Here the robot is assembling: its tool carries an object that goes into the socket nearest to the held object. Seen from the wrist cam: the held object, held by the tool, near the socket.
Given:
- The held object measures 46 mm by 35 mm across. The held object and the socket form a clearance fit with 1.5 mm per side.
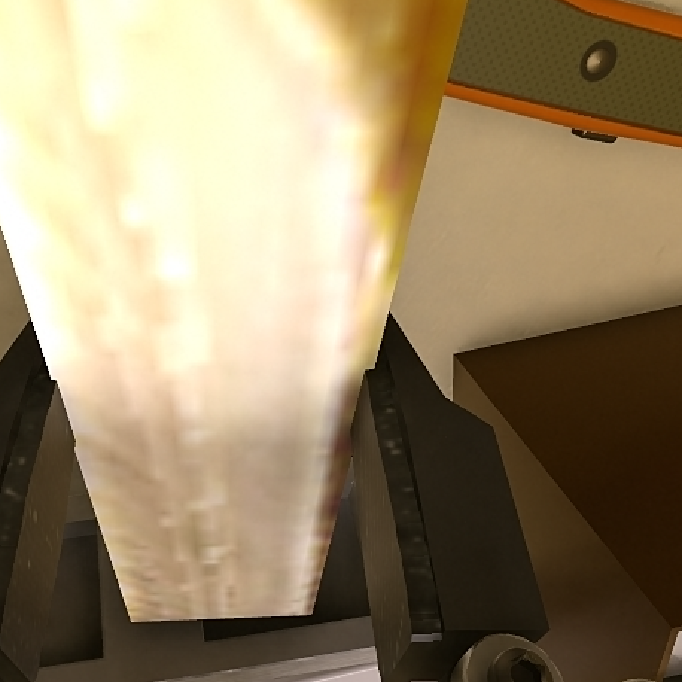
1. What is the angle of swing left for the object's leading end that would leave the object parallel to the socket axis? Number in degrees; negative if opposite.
0
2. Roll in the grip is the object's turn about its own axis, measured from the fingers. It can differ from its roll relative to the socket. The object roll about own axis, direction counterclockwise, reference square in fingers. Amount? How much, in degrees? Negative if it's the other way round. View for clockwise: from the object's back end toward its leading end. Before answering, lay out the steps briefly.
Across its leading end, its midline runs from [134, 558] to [304, 551]
Square in the fingers, that would run from [134, 555] to [304, 554]
So it's rolled about 2° counterclockwise
Final answer: 2
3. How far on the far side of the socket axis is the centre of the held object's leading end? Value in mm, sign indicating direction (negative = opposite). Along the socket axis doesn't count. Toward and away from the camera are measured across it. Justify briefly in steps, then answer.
Leading end at [219, 555], socket at [283, 557]
Gap along the axis ≈ 3.8 mm
Pushed straight in, it lands at [220, 559]
Its miss has a component of 4.8 px to the near side
Scale that way ≈ 3.56 px/mm
Offset = 4.8 / 3.56 = 1.3 mm
Final answer: -1.3
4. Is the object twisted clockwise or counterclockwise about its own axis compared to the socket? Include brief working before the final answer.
Across its leading end, its midline runs from [134, 558] to [304, 551]
Matched to the socket, that would run from [134, 566] to [303, 543]
So it's rolled about 6° clockwise
Final answer: Clockwise
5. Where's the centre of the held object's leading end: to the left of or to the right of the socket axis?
Left
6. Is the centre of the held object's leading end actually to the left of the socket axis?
Yes
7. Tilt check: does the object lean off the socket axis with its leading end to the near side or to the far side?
Near side
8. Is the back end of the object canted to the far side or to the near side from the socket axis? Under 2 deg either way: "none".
Far side
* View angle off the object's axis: 25 deg
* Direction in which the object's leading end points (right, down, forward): [0.00, 0.61, 0.79]
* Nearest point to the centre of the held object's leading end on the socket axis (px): [283, 553]
